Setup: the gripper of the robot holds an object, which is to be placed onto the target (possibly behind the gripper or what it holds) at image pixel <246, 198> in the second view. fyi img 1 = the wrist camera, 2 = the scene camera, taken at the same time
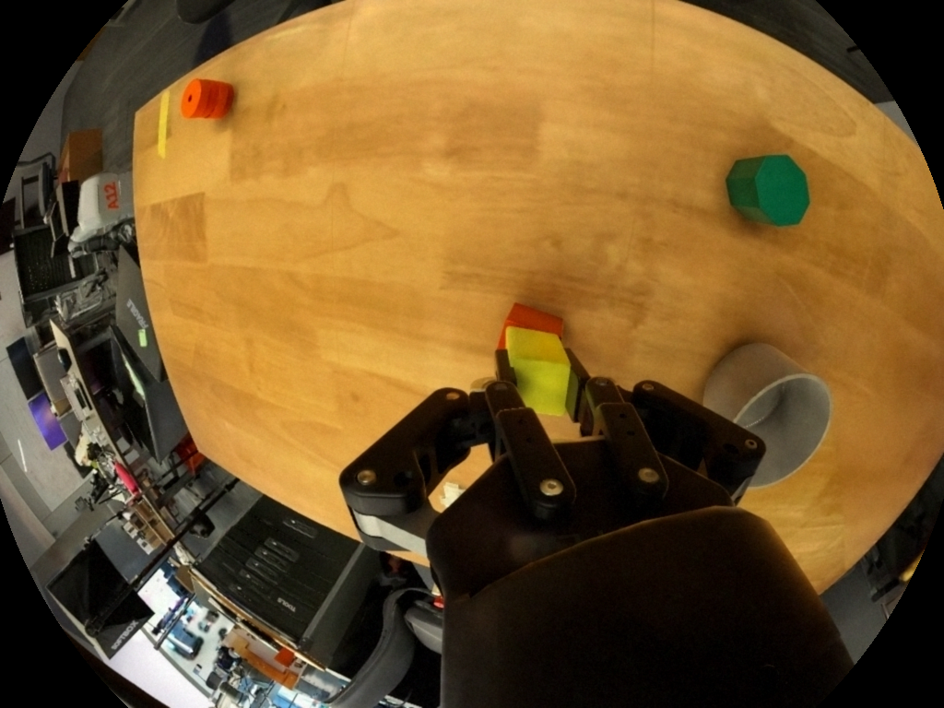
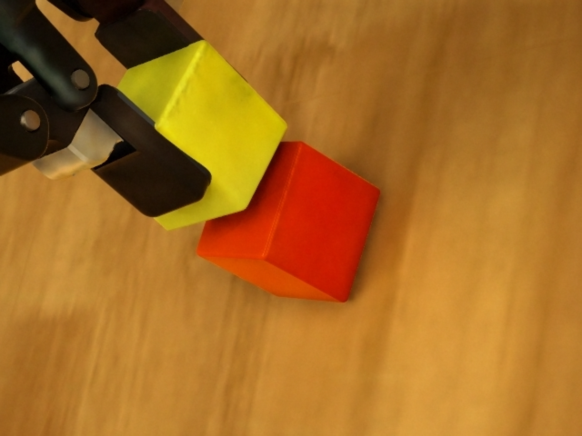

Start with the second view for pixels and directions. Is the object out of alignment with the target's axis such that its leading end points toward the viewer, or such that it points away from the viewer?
toward
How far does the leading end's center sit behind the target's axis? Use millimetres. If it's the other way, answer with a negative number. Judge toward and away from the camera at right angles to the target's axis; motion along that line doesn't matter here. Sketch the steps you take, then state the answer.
The second view: leading end at (227, 178), target at (246, 198)
The first view: leading end at (531, 353), target at (526, 350)
Let g be the gap along the axis, d the offset away from the second view's camera, and s the offset downward in the second view
s ≈ -2.1 mm
In the second view it looks 6.7 mm out along the axis: 0.79 g + 0.61 d = 6.7
In the first view it looks 1.0 mm out along the axis: 0.43 g - 0.84 d - 0.33 s = 1.0
Solving: g = 6.3 mm, d = 2.8 mm
Answer: 2.8
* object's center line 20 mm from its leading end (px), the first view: (536, 372)
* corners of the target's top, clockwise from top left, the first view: (505, 318), (562, 338), (545, 380), (492, 361)
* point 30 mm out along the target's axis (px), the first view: (518, 376)
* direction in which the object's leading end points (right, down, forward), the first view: [0.02, -0.47, 0.88]
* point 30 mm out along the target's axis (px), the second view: (162, 151)
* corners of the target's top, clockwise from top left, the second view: (230, 141), (302, 140), (263, 259), (192, 254)
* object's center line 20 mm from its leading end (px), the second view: (178, 130)
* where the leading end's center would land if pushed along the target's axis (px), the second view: (244, 188)
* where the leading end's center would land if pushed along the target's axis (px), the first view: (532, 348)
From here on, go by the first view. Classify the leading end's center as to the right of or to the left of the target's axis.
right
